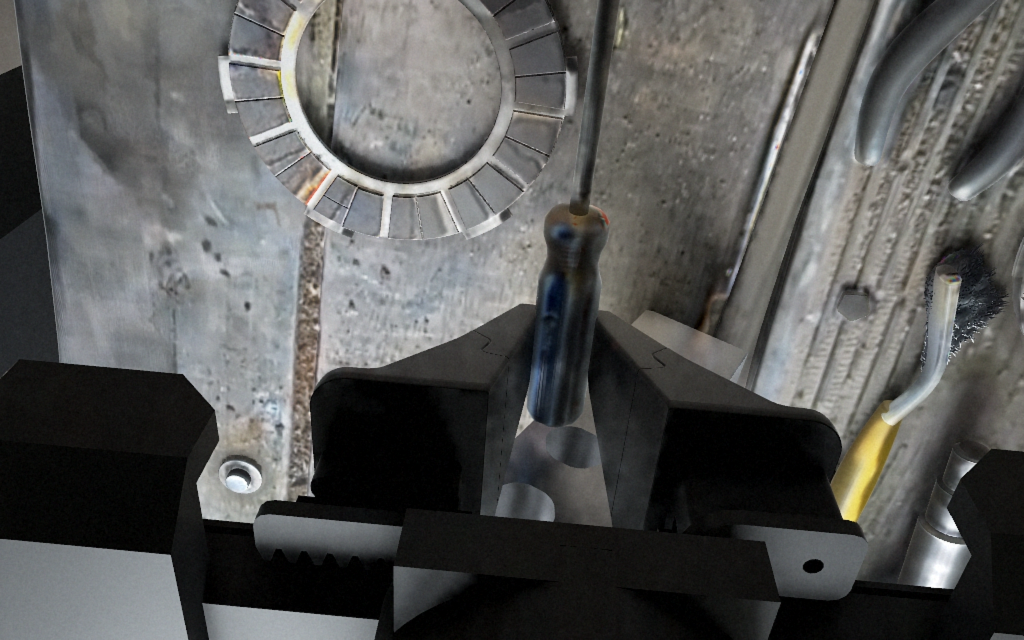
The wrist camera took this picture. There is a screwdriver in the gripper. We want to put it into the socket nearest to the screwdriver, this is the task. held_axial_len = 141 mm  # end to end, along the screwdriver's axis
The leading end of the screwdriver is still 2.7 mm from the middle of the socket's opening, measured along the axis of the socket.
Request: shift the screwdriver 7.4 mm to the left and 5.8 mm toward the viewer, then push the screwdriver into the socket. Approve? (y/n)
No. That move goes the wrong way. Swing the screwdriver's tail end 5.6° to the right, pivoting on its leading end. Move the screwdriver 7.4 mm to the right and 5.8 mm toward the viewer. Then guide it straight in.

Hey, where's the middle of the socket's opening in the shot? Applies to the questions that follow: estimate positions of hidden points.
x=575, y=446

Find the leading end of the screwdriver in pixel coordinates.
x=552, y=416

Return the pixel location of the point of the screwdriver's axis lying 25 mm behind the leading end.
x=563, y=333

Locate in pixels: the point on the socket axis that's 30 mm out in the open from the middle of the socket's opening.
x=603, y=347

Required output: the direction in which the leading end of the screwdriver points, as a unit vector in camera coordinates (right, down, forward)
[-0.08, 0.85, 0.52]

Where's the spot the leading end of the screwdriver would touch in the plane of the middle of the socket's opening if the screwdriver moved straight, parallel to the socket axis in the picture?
x=550, y=424
